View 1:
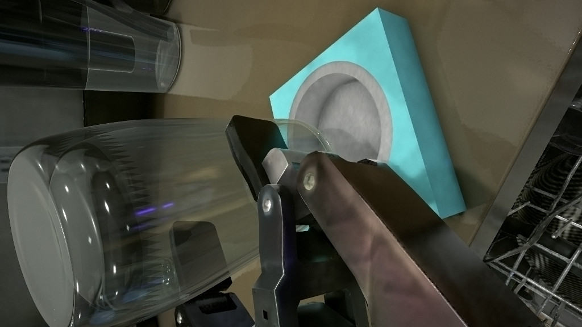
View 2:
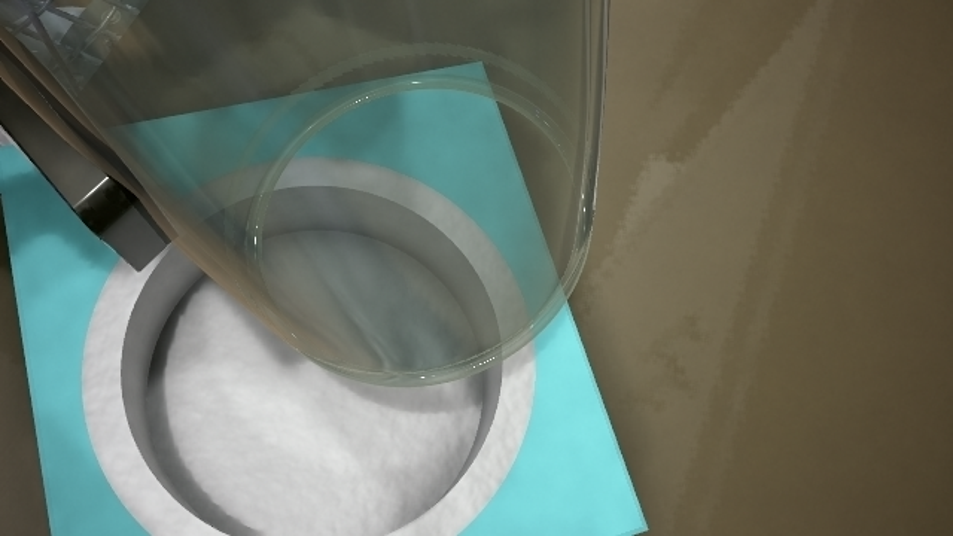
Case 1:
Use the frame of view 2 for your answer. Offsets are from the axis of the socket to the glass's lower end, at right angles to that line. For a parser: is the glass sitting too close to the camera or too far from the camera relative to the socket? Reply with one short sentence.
It is too far from the camera.
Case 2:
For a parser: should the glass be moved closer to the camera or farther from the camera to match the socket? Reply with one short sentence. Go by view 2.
It should be moved closer to the camera.
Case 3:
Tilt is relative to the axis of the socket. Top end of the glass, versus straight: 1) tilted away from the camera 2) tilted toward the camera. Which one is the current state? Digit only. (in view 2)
1
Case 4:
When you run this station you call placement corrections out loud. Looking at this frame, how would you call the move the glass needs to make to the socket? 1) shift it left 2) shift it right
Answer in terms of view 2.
1
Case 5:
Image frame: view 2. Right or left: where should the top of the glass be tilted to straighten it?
right
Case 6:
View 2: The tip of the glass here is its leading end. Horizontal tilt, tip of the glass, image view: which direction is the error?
Right
